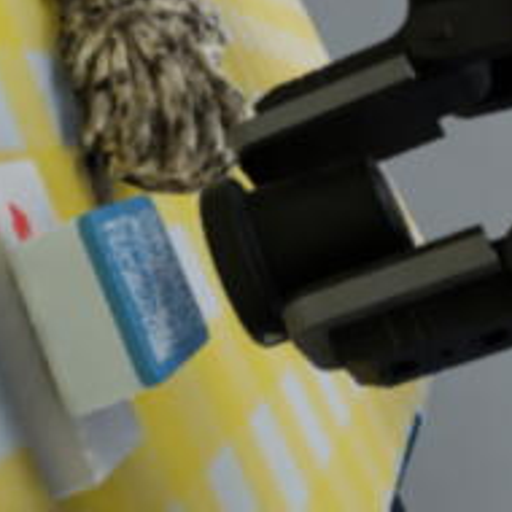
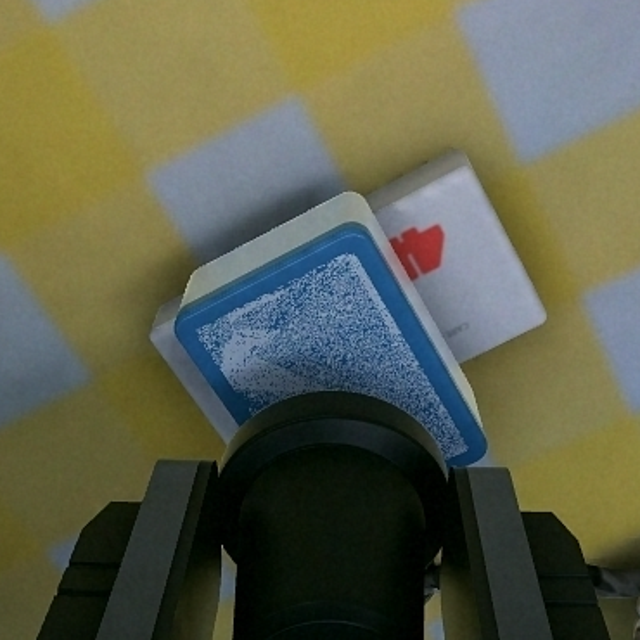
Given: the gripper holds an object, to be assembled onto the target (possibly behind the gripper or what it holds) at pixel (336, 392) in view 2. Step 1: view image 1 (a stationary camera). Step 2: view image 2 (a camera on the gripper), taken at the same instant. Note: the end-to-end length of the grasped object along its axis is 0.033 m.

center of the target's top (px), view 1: (155, 278)
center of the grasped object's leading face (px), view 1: (231, 266)
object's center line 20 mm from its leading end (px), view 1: (329, 230)
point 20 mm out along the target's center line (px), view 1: (250, 238)
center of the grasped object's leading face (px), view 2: (332, 483)
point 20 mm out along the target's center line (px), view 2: (337, 473)
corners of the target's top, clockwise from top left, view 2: (162, 323), (361, 220), (496, 455), (315, 538)
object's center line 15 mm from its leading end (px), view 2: (330, 561)
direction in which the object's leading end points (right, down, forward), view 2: [-0.01, -0.45, 0.89]
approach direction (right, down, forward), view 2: [-0.03, -0.41, 0.91]
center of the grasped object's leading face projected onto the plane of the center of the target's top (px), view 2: (332, 429)
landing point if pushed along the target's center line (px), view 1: (170, 292)
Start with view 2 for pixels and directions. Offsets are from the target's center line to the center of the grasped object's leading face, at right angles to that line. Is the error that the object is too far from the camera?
Yes
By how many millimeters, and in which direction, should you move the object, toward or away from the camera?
6.4 mm toward the camera
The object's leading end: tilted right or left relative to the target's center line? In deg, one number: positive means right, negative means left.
1
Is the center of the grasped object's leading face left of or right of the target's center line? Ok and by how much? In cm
left, 0.06 cm
